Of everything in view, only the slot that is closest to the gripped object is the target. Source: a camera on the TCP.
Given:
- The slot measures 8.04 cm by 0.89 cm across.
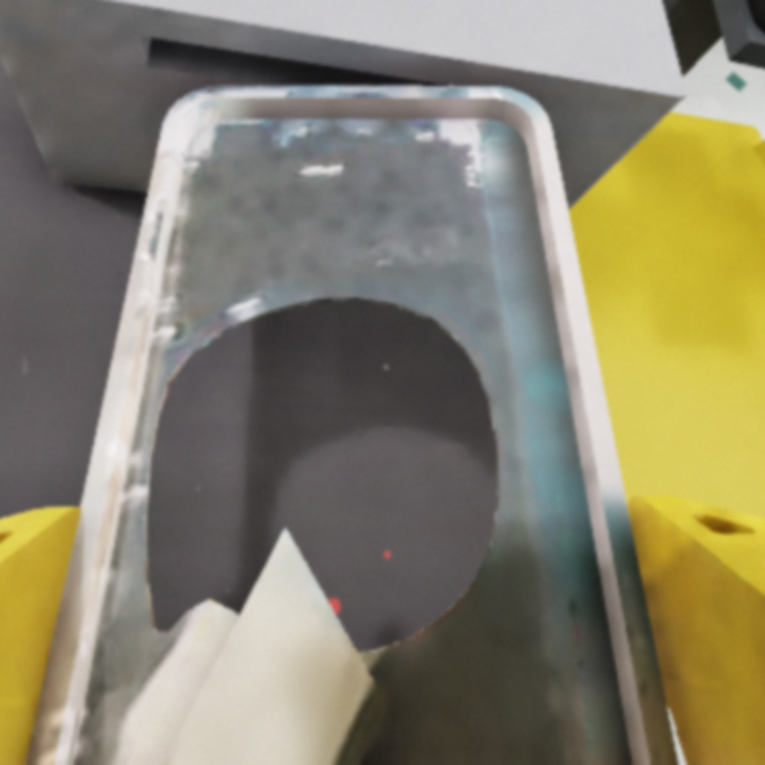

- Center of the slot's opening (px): [333, 81]
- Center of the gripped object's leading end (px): [358, 99]
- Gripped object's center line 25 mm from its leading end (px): [357, 190]
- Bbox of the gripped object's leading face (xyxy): [198, 85, 516, 113]
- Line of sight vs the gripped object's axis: 45°
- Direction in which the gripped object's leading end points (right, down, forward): [-0.01, -0.87, 0.50]
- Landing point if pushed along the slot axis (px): [358, 81]

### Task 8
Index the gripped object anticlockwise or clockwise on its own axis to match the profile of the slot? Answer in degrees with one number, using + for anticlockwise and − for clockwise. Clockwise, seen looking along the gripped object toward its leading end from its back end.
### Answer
-12

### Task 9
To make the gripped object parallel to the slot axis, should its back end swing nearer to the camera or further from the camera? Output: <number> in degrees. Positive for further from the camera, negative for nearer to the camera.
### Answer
+6

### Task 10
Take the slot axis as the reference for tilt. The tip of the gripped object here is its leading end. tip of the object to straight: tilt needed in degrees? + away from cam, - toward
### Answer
-6°
